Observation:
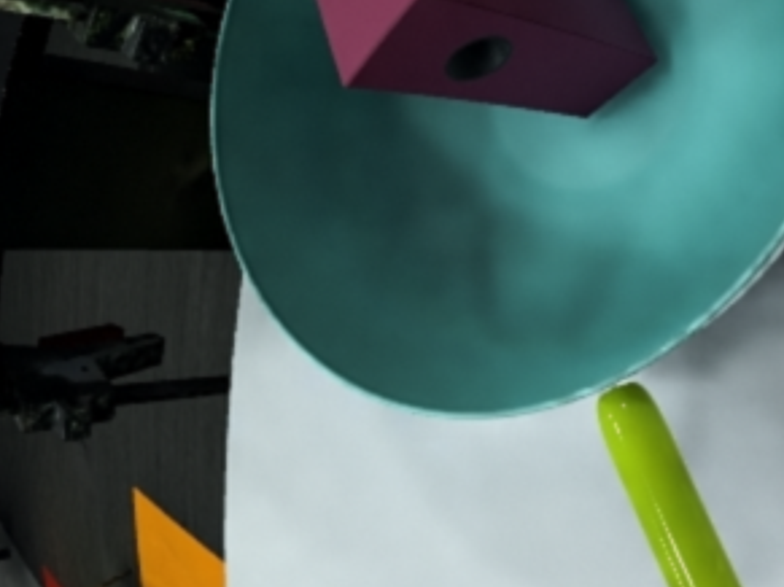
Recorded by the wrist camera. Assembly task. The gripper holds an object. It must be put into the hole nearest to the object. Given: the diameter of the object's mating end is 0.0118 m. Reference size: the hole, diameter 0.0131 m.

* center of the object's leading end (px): (617, 390)
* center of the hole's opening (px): (479, 59)
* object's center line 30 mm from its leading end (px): (685, 541)
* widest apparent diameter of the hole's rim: 62 px
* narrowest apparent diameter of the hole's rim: 33 px
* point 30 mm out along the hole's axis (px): (530, 175)
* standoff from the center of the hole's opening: 75 mm
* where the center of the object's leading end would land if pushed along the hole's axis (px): (470, 61)

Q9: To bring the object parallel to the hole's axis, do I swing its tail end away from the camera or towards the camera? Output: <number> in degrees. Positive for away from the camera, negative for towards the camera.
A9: 9

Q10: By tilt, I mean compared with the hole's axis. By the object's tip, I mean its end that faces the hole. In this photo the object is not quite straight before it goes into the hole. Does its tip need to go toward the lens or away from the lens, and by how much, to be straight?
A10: Toward the lens, 9°

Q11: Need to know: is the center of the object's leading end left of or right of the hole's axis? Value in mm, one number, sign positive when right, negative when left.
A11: -2

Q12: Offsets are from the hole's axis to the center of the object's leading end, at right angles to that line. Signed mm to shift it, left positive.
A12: -2 mm
